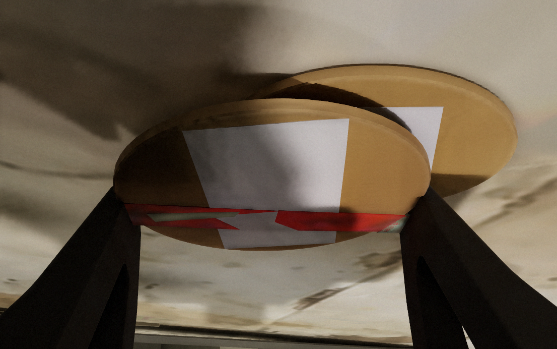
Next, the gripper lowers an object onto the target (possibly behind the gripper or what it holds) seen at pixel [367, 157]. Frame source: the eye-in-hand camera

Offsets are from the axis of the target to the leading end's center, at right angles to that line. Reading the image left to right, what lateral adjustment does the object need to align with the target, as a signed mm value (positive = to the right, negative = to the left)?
+17.1 mm
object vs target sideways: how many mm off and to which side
17.1 mm, left
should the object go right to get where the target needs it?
yes
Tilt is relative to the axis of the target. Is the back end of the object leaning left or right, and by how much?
Right, 5°
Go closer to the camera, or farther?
Farther.
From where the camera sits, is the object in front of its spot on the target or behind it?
in front
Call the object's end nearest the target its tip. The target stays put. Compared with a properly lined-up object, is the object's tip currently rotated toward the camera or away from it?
The tip is rotated 4° away from the camera.
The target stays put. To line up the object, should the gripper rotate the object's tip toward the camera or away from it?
Rotate the tip 4° toward the camera.
